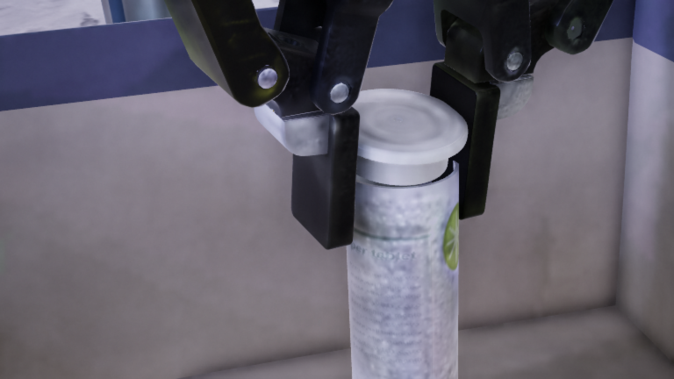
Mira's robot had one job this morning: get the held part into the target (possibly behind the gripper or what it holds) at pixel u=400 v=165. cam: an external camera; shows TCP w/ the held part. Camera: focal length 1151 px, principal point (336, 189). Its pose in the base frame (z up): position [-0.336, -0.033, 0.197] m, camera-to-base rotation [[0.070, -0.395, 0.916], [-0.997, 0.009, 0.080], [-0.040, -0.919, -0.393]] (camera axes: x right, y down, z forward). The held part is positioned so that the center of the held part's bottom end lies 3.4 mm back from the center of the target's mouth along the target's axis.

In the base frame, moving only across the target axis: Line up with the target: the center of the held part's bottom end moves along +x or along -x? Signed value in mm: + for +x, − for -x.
3
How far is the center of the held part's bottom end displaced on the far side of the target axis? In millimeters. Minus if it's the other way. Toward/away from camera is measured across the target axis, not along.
-3
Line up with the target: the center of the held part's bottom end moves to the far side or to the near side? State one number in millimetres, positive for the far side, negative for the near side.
3
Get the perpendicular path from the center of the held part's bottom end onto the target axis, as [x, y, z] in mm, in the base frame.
[2.6, -1.6, 0.0]
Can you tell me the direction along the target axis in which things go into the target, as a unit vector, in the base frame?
[0.00, 0.00, -1.00]
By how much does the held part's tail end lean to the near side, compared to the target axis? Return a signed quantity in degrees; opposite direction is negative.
8.1
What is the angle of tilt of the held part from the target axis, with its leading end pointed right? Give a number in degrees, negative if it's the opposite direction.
-6.9
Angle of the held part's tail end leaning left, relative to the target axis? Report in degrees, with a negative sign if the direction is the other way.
-6.9
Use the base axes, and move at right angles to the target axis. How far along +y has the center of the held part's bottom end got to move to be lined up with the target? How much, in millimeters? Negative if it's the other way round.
-2
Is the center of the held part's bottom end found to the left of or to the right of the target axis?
left
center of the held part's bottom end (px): (393, 157)
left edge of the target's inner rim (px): (346, 167)
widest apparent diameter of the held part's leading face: 108 px
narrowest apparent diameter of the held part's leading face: 53 px
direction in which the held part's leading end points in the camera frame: [-0.07, 0.85, 0.52]
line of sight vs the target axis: 67.9 deg
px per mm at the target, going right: 3.9
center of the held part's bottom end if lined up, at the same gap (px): (400, 153)
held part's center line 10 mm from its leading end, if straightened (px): (392, 120)
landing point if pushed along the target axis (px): (394, 169)
